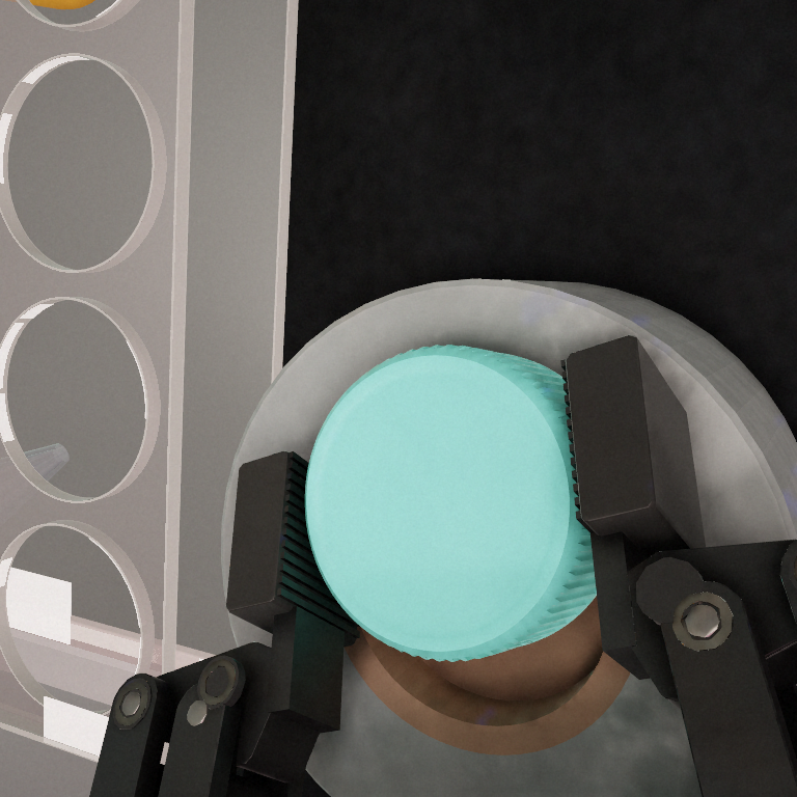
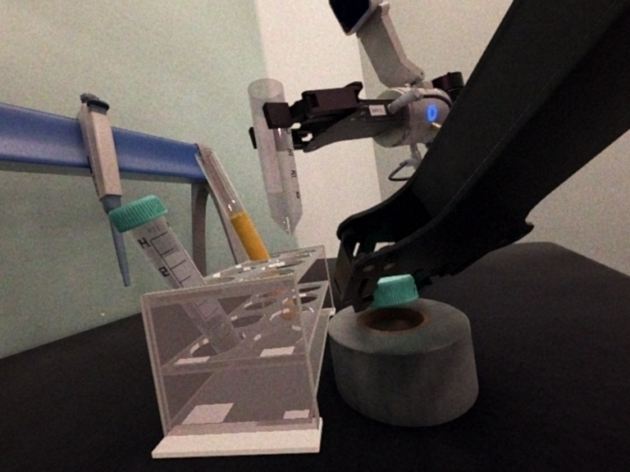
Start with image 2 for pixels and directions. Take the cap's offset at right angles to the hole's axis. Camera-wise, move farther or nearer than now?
Nearer
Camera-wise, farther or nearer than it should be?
Farther
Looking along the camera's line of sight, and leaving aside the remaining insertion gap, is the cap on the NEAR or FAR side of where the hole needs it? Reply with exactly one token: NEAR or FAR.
FAR
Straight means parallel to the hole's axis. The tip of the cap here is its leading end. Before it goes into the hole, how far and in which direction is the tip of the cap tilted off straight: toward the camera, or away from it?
8.8° toward the camera
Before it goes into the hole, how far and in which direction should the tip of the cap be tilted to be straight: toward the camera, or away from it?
8.8° away from the camera
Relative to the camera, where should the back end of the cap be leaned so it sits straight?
Toward the camera
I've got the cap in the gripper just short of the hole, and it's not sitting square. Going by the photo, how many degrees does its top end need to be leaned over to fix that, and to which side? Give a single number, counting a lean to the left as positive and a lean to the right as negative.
-5.3°
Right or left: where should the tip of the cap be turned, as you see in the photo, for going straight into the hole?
left
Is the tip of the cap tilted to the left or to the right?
The tip is tilted to the right.
